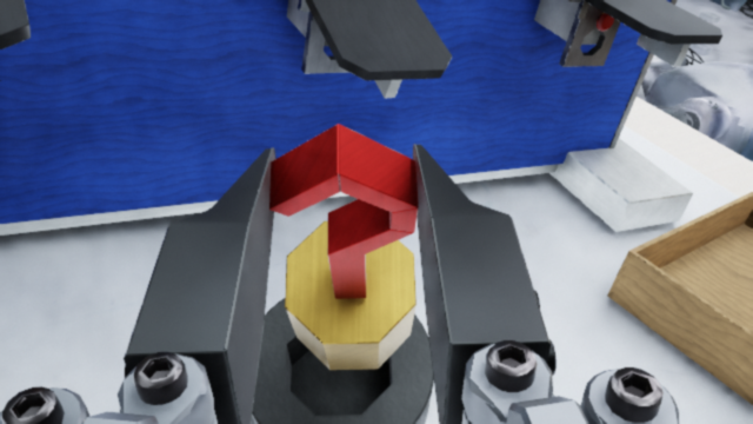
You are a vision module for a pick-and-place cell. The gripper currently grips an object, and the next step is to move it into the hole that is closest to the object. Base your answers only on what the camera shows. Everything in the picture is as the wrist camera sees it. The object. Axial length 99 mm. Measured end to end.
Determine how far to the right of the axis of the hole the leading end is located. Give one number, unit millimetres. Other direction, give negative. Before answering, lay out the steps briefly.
Leading end at (353, 313), hole at (338, 363)
Gap along the axis ≈ 27.0 mm
Pushed straight in, it lands at (355, 352)
Its miss has a component of 17.2 px to the right
Scale that way ≈ 3.09 px/mm
Offset = 17.2 / 3.09 = 5.6 mm
=> 5.6

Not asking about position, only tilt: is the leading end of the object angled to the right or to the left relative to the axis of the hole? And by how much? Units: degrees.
right, 1°

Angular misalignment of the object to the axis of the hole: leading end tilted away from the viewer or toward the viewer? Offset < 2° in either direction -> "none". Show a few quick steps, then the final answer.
Leading end at (353, 313)
50 mm back along its center line: (348, 252)
If it were straight, that would be at (349, 214)
The difference has a component of 35.3 px toward the viewer
At about 3.54 px/mm, that's 35.3 / 3.54 = 10.0 mm
Its back end leans asin(10.0 / 50) = 12° that way, so its leading end points away from the viewer
=> away

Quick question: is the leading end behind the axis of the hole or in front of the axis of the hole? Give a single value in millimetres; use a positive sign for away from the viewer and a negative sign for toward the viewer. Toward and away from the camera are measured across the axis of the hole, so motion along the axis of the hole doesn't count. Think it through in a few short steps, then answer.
Leading end at (353, 313), hole at (338, 363)
Gap along the axis ≈ 27.0 mm
Pushed straight in, it lands at (355, 352)
Its miss has a component of 9.5 px away from the viewer
Scale that way ≈ 2.87 px/mm
Offset = 9.5 / 2.87 = 3.3 mm
=> 3.3

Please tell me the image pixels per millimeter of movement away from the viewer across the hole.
2.9

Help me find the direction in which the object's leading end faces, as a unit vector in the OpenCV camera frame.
[0.00, 0.41, 0.91]

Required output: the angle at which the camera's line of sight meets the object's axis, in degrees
16°
